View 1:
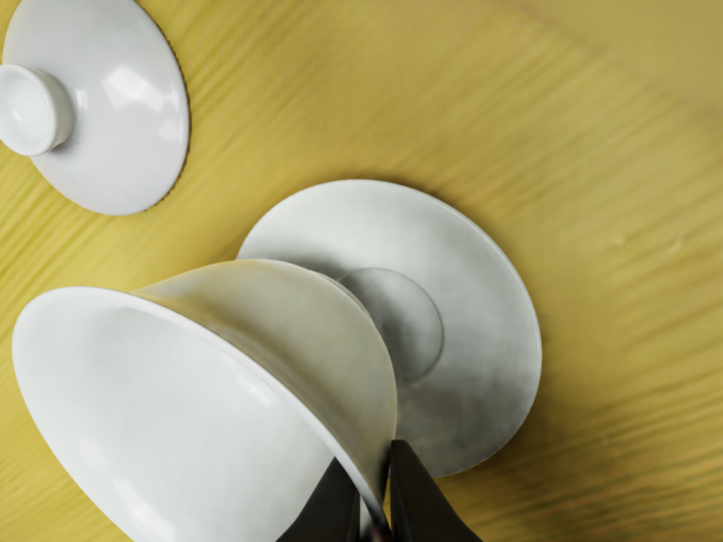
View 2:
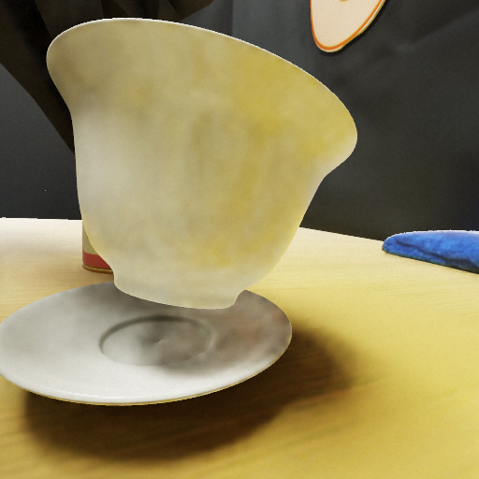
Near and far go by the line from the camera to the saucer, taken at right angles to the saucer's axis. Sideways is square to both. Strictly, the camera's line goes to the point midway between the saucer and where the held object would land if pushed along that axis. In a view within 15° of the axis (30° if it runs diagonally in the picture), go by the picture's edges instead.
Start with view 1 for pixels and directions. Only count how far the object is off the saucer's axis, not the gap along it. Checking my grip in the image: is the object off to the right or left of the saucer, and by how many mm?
Left, 13.3 mm

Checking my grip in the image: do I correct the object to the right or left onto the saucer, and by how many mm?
Right, 13.3 mm

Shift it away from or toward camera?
Away

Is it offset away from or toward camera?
Toward

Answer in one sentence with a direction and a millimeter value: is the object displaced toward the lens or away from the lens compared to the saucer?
It is displaced 0.7 mm toward the lens.

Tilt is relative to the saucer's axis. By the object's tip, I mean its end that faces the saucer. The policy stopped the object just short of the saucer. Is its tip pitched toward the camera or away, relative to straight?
Its tip is pitched toward the camera.
